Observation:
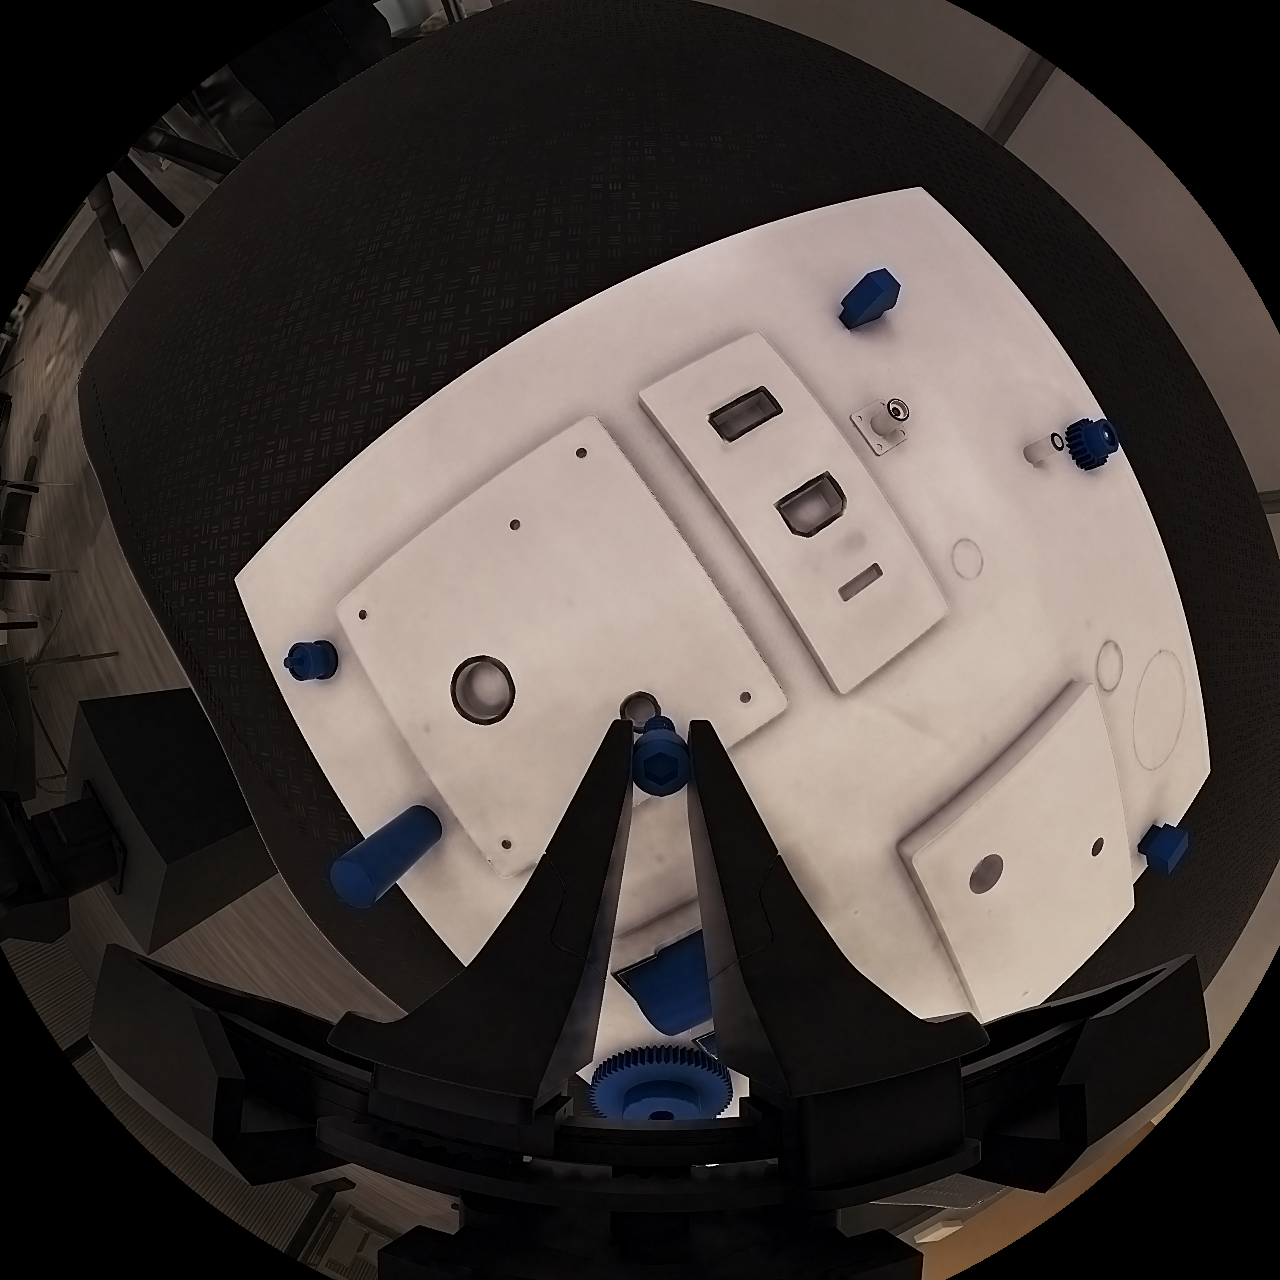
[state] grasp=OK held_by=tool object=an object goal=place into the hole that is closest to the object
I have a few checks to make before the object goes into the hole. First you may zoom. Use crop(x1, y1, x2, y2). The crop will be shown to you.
crop(610, 680, 710, 780)
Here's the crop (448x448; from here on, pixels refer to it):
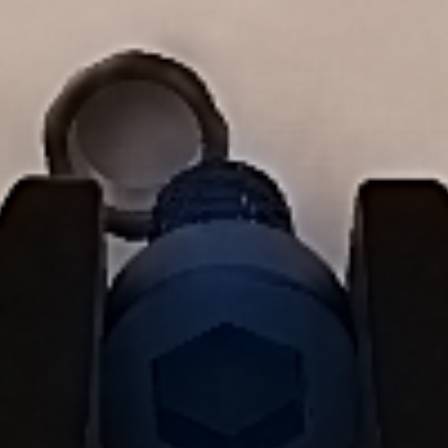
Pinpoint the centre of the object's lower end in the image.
(220, 225)
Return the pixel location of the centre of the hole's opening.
(135, 146)
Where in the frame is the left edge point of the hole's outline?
(67, 146)
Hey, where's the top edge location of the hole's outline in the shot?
(135, 79)
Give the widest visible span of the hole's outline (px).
136 px
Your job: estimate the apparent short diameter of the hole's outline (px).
132 px
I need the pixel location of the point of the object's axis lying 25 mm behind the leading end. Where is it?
(227, 377)
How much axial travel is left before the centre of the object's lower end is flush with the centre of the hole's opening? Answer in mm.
Can't tell exactly when looking along the axis: about 8 to 24 mm. A look from the side would help.
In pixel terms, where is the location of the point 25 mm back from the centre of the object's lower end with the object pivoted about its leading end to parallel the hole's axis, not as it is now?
(226, 329)
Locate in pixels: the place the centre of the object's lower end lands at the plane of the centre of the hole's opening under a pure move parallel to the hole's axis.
(217, 169)
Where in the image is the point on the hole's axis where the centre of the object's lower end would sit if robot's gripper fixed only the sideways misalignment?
(126, 199)
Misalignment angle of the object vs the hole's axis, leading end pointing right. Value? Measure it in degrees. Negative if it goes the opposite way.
0
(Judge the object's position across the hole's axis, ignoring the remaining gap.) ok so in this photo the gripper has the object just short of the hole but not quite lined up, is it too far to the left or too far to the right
too far to the right
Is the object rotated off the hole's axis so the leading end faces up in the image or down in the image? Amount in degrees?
Up, 5°
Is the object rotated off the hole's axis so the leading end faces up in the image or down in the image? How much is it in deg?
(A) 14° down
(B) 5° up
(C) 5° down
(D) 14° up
B
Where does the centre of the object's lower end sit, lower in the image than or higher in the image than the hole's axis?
Lower
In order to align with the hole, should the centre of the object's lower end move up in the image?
Yes
